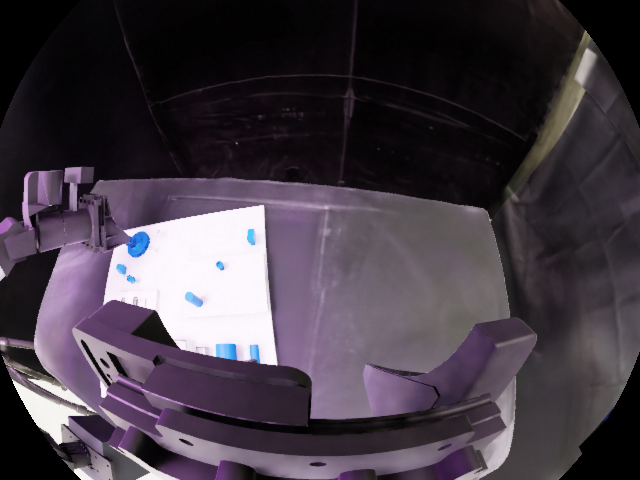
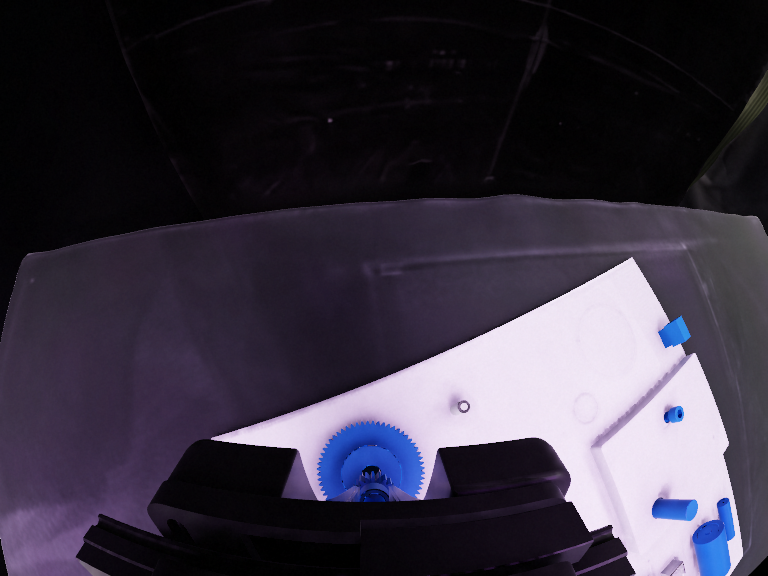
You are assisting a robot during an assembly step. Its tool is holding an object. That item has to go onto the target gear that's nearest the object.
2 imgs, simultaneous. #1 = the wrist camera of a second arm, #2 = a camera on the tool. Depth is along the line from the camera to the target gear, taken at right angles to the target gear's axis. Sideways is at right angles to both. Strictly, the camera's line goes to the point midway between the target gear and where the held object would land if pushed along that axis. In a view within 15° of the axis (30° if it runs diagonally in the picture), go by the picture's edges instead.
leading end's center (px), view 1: [131, 242]
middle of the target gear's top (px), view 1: [134, 240]
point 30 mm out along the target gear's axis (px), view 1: [126, 233]
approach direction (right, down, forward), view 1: [-0.02, 0.50, 0.87]
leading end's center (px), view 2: [373, 490]
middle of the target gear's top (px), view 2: [371, 474]
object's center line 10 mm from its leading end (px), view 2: [374, 496]
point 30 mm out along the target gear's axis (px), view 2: [373, 480]
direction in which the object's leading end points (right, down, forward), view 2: [-0.05, 0.27, 0.96]

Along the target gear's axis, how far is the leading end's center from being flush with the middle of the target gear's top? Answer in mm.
Unclear from this far: about 0 to 18 mm. A closer look would help.
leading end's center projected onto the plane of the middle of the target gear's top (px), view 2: [373, 488]
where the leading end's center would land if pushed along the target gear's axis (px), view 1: [133, 243]

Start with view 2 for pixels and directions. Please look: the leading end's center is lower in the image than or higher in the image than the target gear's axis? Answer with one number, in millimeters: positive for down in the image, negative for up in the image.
8

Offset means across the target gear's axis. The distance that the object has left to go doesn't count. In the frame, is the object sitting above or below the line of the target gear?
Below

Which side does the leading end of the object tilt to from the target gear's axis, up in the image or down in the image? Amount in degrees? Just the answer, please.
10 deg up

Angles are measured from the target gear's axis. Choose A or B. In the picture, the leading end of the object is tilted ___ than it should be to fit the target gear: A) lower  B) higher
B

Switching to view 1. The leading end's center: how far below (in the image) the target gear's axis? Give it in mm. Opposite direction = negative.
8

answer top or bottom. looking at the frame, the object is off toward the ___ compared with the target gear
bottom
